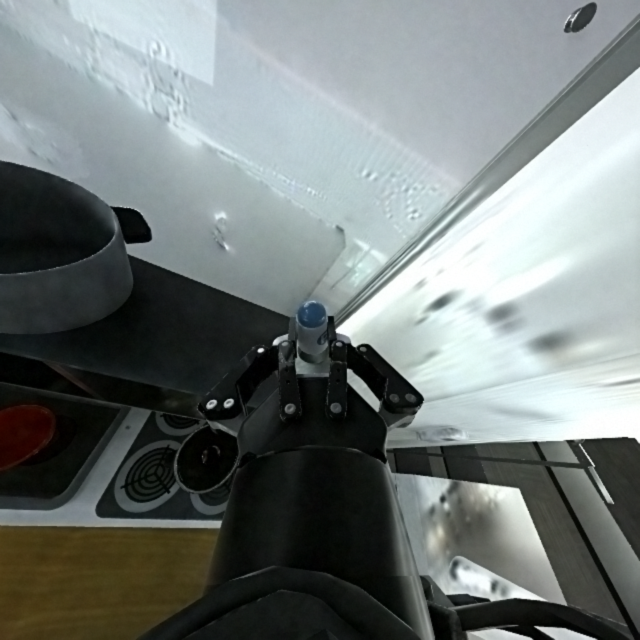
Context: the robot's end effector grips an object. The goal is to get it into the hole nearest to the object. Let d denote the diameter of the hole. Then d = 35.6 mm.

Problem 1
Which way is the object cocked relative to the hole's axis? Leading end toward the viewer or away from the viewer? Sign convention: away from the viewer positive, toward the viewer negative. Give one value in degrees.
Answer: 5.8

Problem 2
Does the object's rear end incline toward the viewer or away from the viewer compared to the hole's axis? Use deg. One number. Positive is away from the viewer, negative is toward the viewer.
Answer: -5.8

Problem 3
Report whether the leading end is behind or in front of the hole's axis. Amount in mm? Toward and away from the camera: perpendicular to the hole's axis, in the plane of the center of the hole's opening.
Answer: Behind, 6.8 mm

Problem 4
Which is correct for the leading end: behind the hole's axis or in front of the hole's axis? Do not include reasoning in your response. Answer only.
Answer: Behind

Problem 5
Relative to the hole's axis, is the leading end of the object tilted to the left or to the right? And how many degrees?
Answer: Right, 0.9°
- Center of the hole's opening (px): (313, 349)
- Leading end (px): (313, 341)
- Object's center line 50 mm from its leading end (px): (311, 313)
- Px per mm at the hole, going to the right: 0.9
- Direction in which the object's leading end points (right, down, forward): [0.00, 0.62, 0.79]
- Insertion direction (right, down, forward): [-0.01, 0.69, 0.72]
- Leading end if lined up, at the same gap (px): (313, 346)
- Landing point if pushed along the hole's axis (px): (313, 344)
